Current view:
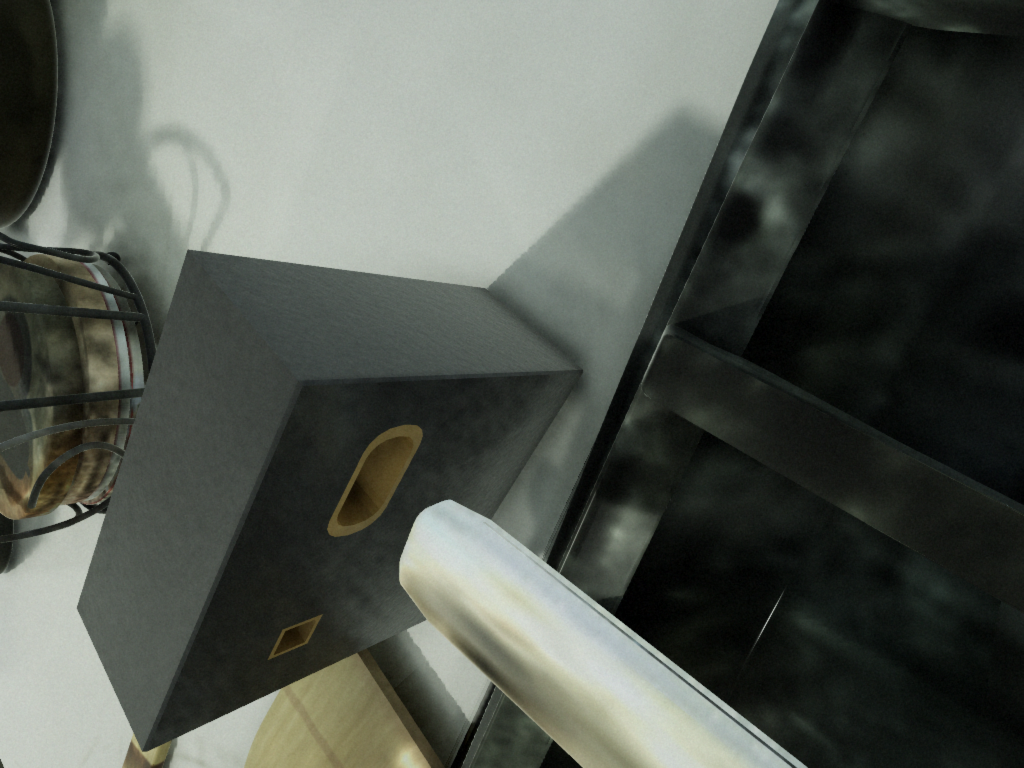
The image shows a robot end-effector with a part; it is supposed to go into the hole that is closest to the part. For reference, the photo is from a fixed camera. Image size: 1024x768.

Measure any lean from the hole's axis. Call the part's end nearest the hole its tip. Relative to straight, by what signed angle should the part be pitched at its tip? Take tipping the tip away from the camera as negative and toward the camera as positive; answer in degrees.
+3.2°
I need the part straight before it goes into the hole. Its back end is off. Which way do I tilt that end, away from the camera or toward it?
Away from the camera.
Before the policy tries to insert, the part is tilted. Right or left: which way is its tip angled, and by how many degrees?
Left, 8.7 degrees
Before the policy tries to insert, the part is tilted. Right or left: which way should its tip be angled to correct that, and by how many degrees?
Right, 8.7 degrees
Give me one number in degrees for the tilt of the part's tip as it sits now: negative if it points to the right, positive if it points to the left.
+8.7°
